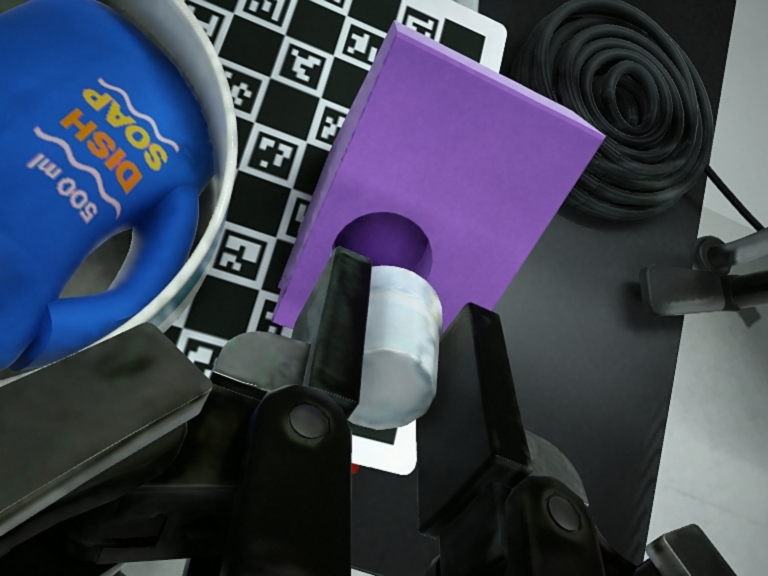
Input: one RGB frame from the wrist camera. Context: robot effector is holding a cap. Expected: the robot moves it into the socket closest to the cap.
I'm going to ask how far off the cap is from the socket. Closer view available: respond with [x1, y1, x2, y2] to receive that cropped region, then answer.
[230, 130, 540, 440]
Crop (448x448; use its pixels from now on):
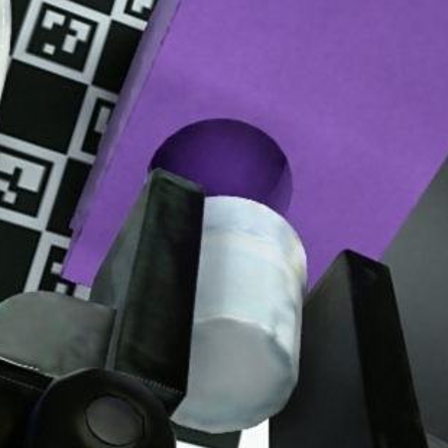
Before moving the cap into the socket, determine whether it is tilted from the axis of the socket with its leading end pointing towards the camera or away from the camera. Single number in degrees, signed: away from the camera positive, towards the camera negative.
-1
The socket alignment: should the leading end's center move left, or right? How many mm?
0 mm
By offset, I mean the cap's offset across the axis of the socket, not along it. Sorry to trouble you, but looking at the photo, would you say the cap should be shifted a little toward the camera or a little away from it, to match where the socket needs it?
away
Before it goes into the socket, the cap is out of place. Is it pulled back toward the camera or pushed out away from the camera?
Pulled back
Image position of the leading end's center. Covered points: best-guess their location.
(221, 268)
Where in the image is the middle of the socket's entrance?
(218, 188)
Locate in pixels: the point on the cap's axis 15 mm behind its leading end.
(220, 332)
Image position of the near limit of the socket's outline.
(217, 118)
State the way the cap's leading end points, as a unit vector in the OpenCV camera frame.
[0.00, -0.51, 0.86]
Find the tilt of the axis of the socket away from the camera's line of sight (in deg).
27
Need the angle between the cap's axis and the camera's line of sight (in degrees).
34
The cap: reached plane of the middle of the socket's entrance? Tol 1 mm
No
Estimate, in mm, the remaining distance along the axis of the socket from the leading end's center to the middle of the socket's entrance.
33 mm
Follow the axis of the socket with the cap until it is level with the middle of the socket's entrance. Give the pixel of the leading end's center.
(219, 171)
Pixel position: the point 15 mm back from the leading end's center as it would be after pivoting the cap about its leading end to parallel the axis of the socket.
(222, 330)
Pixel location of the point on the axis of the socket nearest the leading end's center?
(220, 288)
